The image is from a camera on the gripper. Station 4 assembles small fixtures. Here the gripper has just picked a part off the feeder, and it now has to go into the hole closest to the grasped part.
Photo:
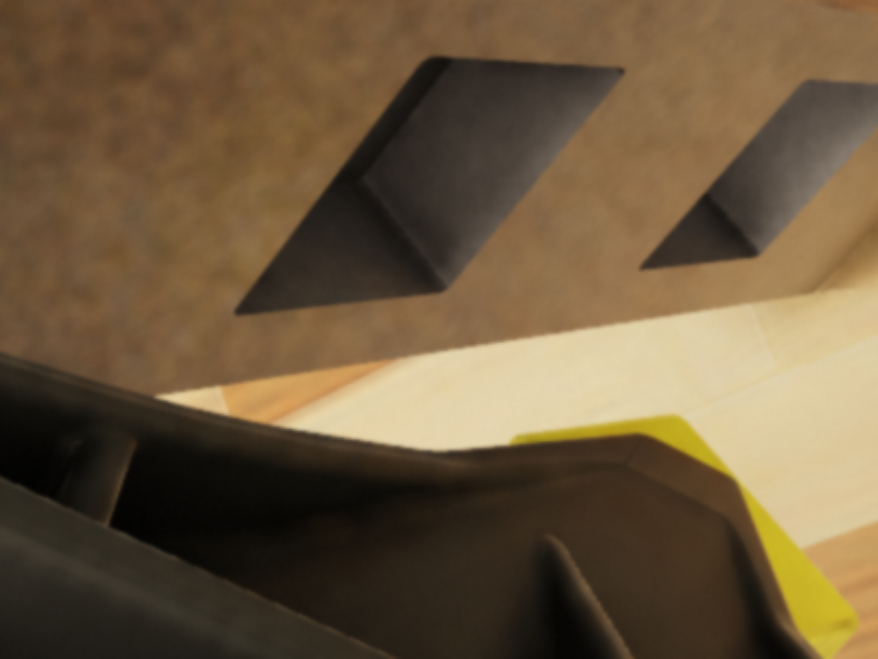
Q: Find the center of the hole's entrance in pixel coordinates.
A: (436, 187)

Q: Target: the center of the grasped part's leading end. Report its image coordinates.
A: (522, 517)

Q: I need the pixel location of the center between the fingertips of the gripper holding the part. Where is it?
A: (590, 576)

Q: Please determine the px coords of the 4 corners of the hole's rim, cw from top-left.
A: (426, 55), (629, 68), (445, 292), (229, 316)

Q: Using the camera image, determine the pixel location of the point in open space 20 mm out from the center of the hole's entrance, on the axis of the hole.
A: (553, 333)

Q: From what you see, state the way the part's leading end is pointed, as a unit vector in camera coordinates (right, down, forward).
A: [-0.57, -0.66, 0.49]

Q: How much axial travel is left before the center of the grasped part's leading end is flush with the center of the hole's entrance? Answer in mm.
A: 29.2 mm

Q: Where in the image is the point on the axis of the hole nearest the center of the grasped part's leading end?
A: (609, 403)

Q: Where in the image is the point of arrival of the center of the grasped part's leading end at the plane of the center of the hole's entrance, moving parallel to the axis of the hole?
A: (363, 307)

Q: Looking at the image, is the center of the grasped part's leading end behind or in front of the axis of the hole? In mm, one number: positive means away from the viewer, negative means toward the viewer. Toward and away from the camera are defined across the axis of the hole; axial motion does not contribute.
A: 12.9

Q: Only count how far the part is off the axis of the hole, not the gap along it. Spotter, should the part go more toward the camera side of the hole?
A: Yes

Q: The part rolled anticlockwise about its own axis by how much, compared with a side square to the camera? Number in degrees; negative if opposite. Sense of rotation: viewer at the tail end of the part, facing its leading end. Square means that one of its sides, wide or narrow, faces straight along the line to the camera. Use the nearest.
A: 34

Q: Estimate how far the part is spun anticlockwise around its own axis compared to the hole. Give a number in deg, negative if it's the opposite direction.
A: 0

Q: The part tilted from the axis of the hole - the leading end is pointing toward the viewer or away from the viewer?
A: away

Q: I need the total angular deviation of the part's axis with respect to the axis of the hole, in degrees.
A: 8
